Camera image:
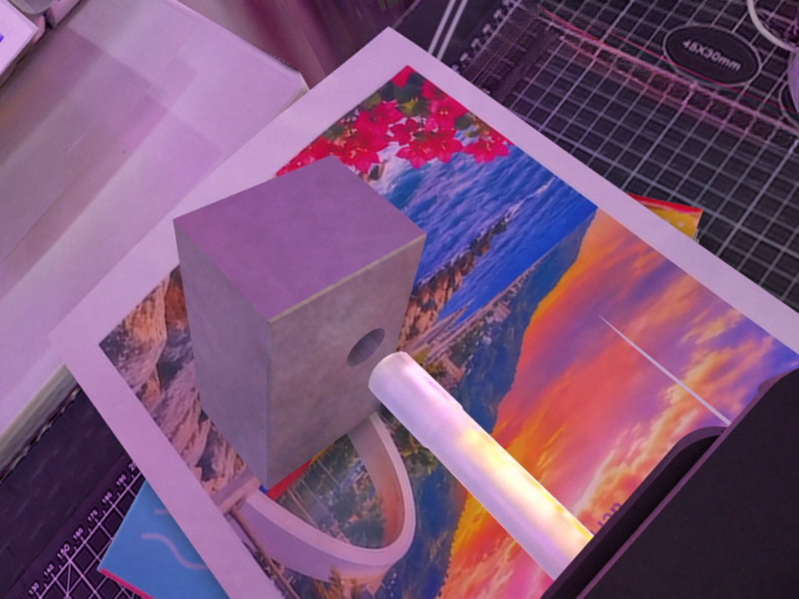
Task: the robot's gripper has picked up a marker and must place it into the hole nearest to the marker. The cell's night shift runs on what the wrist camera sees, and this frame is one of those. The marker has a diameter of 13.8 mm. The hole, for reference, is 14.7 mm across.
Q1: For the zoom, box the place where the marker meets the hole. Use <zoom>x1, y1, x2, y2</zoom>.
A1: <zoom>260, 220, 530, 490</zoom>
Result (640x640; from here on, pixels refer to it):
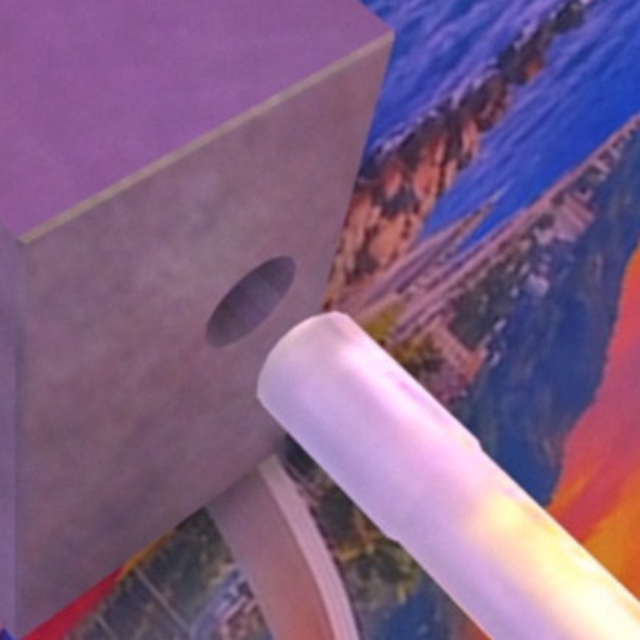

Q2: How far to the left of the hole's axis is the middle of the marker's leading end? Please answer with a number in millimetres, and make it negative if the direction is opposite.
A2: 0.3

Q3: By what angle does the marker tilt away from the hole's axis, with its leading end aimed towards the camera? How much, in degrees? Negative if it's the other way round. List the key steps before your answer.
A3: If it were straight, the marker would be seen about 71° from end-on
It's seen about 62° from end-on
Its tail end leans 71 - 62 = 9° nearer to the camera, so its leading end points further from the camera
=> -9

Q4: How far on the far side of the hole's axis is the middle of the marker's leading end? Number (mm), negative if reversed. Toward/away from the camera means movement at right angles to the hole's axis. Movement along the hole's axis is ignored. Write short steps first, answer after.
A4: Leading end at x=298, y=353, hole at x=250, y=302
Gap along the axis ≈ 12.2 mm
Pushed straight in, it lands at x=228, y=283
Its miss has a component of 28.9 px nearer to the camera
Scale that way ≈ 3.22 px/mm
Offset = 28.9 / 3.22 = 9.0 mm
=> -9.0

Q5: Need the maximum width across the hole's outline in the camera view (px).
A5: 122 px

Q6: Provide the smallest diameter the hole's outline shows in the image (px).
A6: 46 px

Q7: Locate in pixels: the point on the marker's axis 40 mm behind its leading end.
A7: x=552, y=607

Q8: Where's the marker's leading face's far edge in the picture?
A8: x=317, y=372

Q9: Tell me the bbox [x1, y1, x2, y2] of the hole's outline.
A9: [205, 256, 295, 347]

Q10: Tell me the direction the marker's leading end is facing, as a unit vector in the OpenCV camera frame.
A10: [-0.64, -0.57, 0.52]

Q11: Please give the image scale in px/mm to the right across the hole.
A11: 8.2
